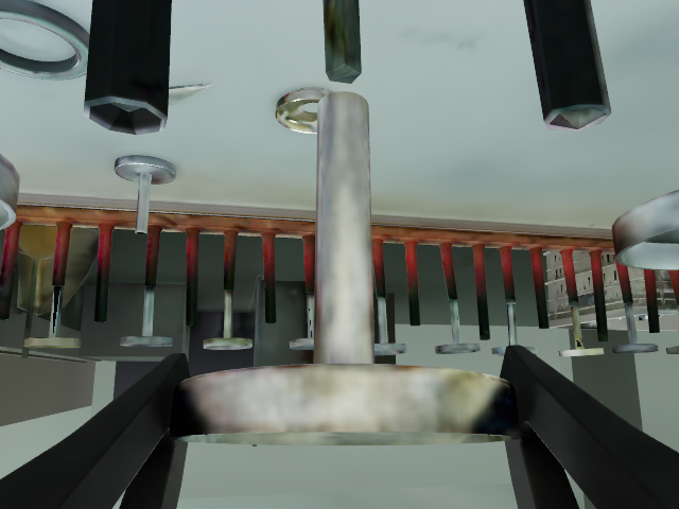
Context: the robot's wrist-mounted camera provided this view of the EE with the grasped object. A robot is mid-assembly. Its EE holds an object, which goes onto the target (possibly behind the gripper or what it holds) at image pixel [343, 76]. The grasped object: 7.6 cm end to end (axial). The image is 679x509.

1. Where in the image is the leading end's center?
x=343, y=107
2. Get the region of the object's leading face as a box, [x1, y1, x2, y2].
[317, 91, 368, 122]
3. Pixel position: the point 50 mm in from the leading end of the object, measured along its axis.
x=343, y=309
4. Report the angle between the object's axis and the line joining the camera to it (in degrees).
55 degrees
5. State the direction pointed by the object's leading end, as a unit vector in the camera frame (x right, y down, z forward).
[0.00, -0.94, 0.35]
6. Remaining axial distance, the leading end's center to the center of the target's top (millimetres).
9.5 mm
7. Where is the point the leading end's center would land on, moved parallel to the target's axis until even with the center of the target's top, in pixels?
x=342, y=71
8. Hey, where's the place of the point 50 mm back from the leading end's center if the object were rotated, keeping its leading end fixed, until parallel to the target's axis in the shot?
x=344, y=315
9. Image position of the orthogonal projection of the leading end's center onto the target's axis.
x=343, y=111
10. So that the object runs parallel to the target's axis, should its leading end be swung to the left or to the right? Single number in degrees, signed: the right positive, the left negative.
0
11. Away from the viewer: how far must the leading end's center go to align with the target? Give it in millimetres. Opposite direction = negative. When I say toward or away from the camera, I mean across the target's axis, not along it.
2.1
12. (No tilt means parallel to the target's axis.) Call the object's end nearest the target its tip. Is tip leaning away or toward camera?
away
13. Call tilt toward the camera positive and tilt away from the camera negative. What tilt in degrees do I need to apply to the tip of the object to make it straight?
+8°
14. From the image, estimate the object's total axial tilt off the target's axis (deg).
8 degrees
